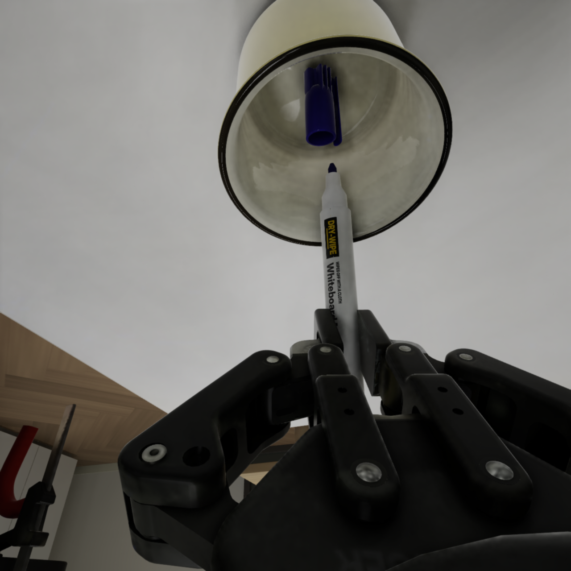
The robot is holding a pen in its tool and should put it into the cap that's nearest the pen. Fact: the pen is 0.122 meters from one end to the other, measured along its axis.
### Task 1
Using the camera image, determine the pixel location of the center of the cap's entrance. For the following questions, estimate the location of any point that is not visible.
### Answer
(321,138)
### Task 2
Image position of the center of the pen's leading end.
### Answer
(331,163)
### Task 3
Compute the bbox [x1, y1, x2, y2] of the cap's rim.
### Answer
[308, 131, 333, 145]
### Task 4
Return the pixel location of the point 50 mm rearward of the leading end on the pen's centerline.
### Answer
(338,253)
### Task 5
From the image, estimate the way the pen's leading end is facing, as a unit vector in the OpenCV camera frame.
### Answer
[-0.02, -0.96, 0.28]
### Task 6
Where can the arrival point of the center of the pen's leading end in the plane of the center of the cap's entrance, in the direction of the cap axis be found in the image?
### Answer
(330,139)
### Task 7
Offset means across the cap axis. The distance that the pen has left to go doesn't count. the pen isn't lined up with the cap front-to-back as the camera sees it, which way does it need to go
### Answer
forward, toward the camera
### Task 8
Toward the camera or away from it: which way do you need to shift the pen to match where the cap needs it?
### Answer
Toward
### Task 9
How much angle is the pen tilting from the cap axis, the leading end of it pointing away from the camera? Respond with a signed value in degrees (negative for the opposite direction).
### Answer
7
